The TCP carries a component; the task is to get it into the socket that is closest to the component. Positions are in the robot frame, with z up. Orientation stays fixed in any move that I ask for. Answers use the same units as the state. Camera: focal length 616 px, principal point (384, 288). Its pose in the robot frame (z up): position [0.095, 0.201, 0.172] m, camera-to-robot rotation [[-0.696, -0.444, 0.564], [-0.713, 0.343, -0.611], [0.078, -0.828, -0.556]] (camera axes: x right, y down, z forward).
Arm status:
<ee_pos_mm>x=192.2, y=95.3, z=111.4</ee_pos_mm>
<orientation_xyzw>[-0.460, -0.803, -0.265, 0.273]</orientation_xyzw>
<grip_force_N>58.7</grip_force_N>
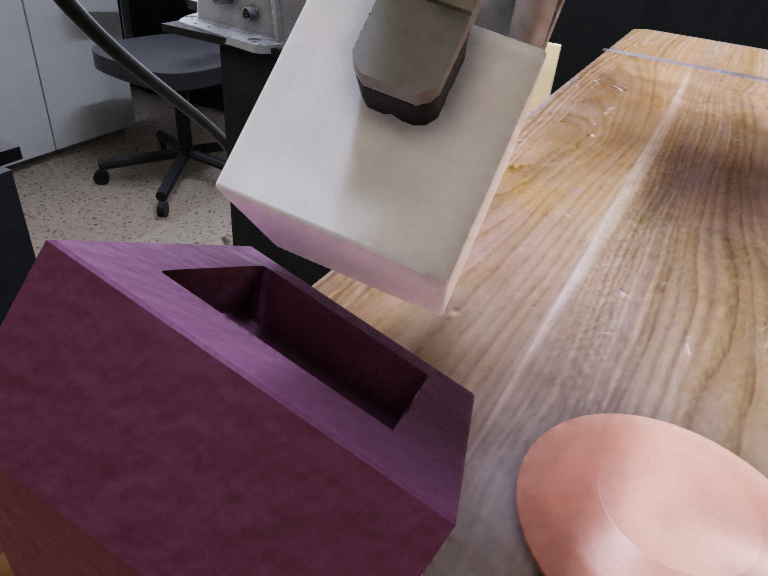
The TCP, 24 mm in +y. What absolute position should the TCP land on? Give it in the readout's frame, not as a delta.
x=192.2, y=119.3, z=111.4
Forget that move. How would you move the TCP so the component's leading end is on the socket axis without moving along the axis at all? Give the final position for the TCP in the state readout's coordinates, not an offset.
x=185.1, y=99.1, z=113.4
